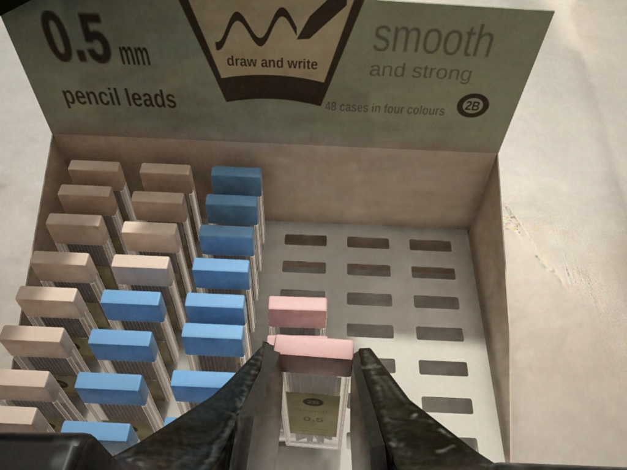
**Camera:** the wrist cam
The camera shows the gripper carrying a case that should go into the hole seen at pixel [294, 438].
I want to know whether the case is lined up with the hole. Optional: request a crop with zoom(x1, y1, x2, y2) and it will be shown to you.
zoom(250, 300, 420, 470)
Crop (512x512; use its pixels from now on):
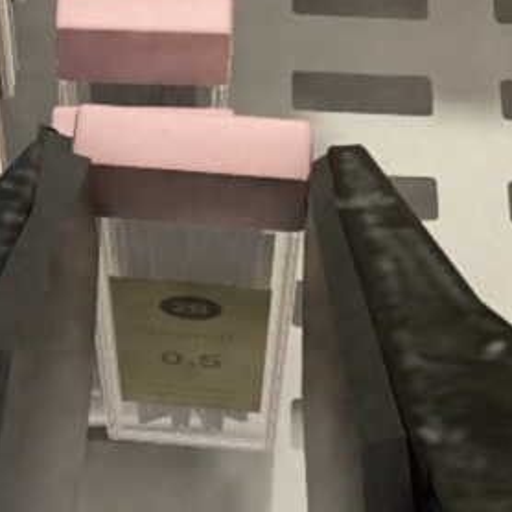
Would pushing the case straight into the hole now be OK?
No. Tilt the case's top 4° to the far side, pivoting on its lower end. Roll it 3° counterclockwise, as seen from its top. Shift the case 6.5 mm left and 1.6 mm to the far side. Then push it straight in.
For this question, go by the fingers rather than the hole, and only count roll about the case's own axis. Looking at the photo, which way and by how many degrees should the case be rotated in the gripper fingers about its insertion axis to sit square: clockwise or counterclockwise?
counterclockwise, 3°
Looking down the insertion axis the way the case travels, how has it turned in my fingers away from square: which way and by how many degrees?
Clockwise, 3 degrees
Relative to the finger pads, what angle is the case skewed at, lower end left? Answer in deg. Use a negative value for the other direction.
0
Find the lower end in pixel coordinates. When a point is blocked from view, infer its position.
[192, 422]
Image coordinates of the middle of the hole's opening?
[133, 416]
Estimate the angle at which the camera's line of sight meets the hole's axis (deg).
21°
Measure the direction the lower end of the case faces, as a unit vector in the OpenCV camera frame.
[0.00, 0.57, 0.82]
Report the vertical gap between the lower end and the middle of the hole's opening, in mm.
3.0 mm
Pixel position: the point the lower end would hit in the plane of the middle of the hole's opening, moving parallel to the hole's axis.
[192, 432]
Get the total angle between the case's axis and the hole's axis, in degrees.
5°
